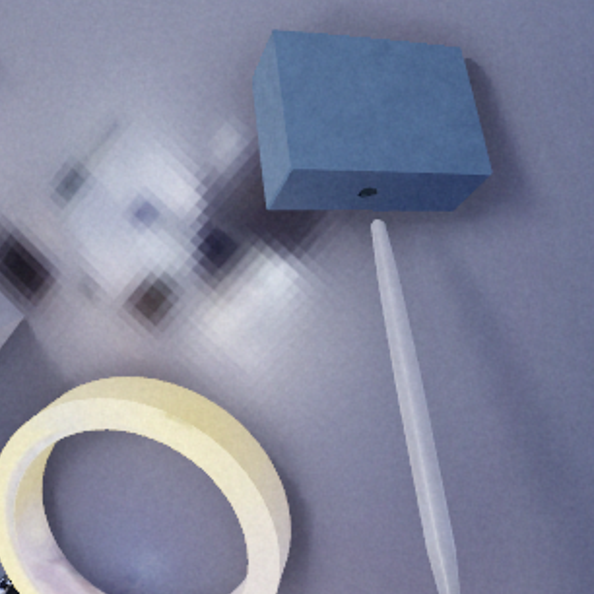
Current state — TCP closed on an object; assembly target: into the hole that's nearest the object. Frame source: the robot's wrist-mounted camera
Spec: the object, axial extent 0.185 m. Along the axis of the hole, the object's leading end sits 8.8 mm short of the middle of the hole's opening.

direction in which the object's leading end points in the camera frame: [-0.17, -0.86, 0.48]
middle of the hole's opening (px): x=369, y=192
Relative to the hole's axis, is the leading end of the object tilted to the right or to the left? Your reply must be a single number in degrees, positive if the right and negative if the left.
-1
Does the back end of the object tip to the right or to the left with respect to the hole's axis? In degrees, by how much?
1 degree right
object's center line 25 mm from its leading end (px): x=394, y=313
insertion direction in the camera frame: [-0.16, -0.93, 0.32]
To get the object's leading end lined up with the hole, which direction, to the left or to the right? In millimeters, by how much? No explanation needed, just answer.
0.5 mm left
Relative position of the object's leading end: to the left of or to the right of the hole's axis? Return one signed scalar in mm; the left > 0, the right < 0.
-0.5
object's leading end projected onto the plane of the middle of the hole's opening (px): x=371, y=191
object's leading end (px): x=376, y=223
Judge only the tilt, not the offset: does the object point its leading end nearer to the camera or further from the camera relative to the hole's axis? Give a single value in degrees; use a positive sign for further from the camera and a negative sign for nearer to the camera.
+10
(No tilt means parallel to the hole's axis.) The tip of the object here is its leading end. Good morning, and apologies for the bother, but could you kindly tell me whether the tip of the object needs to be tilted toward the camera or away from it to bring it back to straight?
Toward
